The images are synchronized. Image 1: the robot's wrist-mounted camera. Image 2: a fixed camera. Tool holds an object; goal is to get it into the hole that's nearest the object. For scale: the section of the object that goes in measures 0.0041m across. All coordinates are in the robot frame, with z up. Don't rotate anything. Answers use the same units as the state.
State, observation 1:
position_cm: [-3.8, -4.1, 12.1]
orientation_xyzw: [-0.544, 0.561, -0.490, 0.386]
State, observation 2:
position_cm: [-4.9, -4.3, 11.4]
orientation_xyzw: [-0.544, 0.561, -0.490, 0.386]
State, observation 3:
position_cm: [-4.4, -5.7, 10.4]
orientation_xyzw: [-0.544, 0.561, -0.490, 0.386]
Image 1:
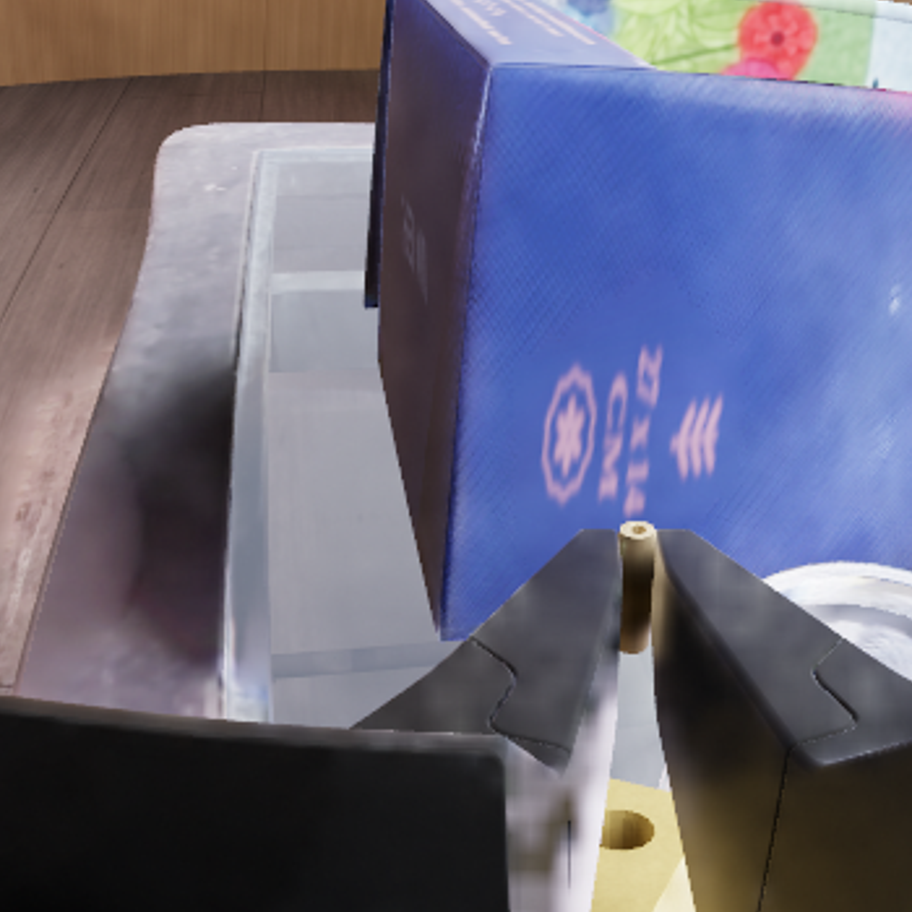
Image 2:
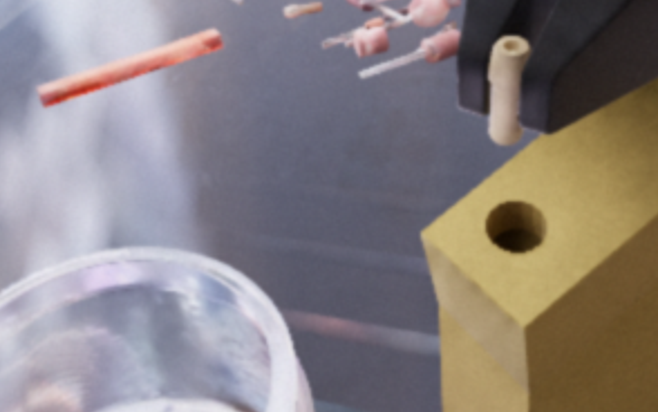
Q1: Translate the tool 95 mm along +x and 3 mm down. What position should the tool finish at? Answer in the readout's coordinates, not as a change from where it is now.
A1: [5.1, -5.7, 10.1]
